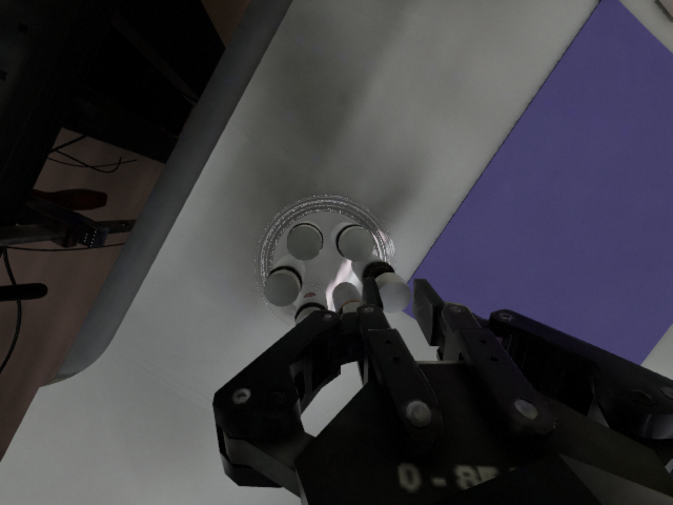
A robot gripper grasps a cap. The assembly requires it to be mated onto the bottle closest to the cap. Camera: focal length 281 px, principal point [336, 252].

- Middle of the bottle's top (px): [382, 281]
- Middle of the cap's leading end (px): [387, 287]
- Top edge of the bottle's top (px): [382, 267]
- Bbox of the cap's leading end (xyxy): [371, 272, 404, 301]
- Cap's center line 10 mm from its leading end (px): [392, 295]
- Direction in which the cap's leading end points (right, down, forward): [-0.08, -0.34, 0.94]
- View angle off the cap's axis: 31°
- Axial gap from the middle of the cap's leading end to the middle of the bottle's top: 9.2 mm
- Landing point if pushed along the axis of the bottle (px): [384, 283]

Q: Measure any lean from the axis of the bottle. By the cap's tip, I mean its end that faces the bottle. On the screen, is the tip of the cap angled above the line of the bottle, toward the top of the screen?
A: Yes

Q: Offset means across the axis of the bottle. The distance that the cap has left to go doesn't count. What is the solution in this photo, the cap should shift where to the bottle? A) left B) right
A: A

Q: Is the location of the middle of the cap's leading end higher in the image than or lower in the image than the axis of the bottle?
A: Lower
